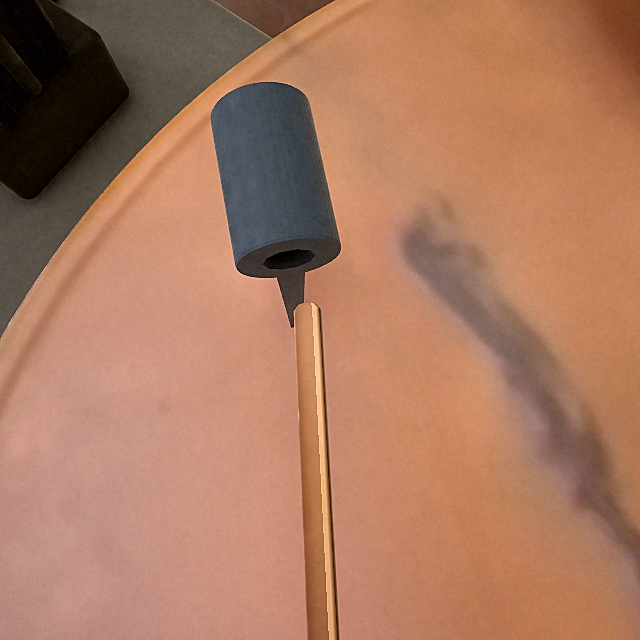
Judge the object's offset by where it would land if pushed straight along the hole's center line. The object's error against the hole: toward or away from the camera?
Away
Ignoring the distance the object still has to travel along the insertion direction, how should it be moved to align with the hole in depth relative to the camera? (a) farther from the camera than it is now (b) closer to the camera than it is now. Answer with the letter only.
b
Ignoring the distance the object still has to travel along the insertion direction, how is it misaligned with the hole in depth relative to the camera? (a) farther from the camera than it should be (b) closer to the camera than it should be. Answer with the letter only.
a
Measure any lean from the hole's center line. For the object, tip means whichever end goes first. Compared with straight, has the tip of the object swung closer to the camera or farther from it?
farther
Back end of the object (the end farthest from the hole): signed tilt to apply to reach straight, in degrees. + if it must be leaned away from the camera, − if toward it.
7°
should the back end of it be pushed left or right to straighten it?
right
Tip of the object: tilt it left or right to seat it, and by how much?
Left by 8°
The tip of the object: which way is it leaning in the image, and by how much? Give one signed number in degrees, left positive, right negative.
-8°
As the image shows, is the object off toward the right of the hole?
Yes
